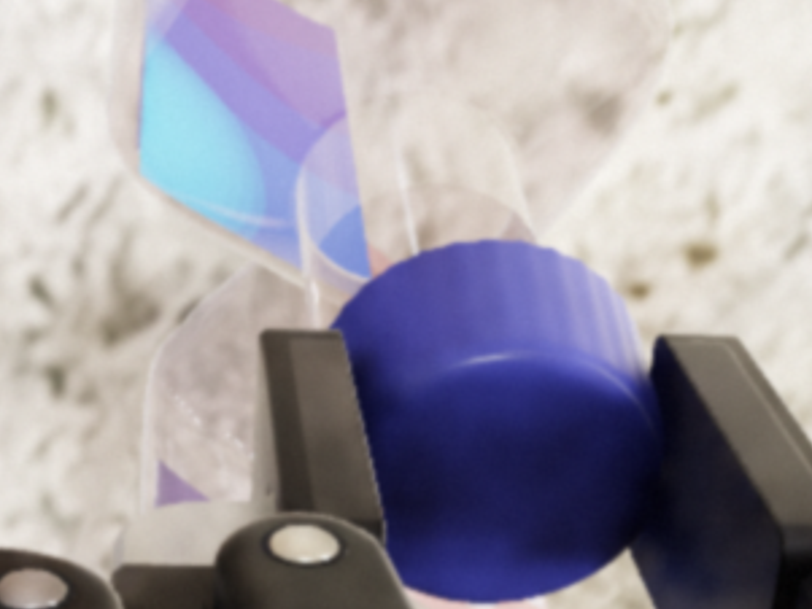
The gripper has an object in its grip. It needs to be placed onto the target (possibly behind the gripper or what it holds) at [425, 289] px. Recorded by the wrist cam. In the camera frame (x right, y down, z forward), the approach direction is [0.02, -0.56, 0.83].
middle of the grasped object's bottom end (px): (477, 376)
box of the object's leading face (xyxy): [316, 239, 641, 499]
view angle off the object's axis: 37 deg
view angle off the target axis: 33 deg
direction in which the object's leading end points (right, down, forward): [0.01, -0.59, 0.81]
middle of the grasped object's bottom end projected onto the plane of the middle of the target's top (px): (449, 248)
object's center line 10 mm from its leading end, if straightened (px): (490, 438)
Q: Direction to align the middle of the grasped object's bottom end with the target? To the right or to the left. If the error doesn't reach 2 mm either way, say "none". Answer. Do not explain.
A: left
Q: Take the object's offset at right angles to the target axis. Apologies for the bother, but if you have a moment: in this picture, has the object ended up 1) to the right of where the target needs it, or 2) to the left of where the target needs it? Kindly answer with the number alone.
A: 1
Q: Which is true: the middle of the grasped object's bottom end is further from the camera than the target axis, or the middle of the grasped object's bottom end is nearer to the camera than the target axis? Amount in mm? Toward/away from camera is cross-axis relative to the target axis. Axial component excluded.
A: 4.3 mm nearer
